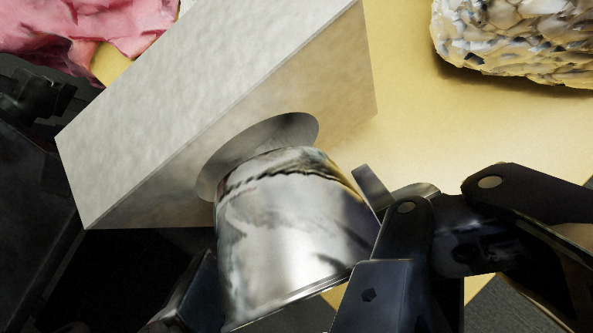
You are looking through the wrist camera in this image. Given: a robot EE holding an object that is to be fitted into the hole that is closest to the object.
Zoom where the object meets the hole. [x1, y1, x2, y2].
[80, 13, 400, 333]
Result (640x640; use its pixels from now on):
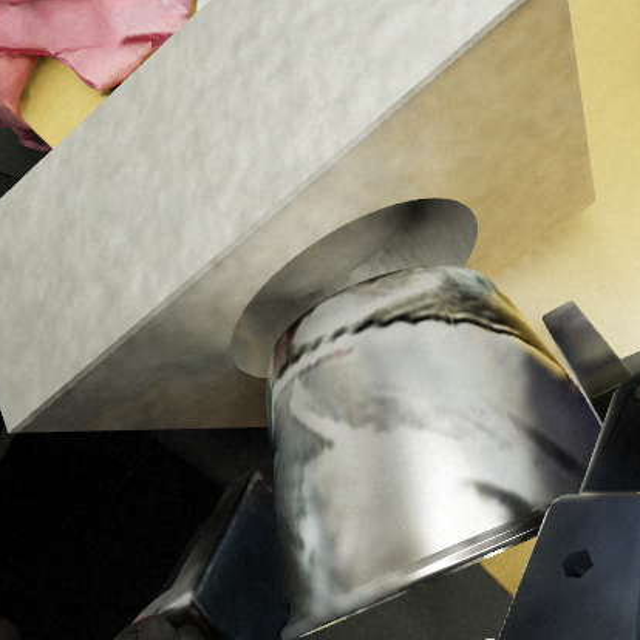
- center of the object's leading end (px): (384, 330)
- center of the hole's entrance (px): (364, 297)
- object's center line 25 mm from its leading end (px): (420, 423)
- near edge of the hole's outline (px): (324, 236)
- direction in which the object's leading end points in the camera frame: [-0.36, -0.83, 0.42]
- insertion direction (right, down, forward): [-0.54, -0.77, 0.34]
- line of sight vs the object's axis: 66 degrees
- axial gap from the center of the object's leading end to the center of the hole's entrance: 10.4 mm
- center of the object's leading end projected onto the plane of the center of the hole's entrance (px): (364, 297)

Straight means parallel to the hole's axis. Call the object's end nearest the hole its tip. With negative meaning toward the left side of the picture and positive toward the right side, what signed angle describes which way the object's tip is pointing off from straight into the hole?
+11°

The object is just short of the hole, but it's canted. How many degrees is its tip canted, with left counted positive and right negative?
-11°

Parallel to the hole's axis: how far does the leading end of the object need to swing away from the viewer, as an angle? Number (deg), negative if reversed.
-4

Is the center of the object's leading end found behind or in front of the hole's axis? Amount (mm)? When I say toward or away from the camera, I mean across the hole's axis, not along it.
0.2 mm in front
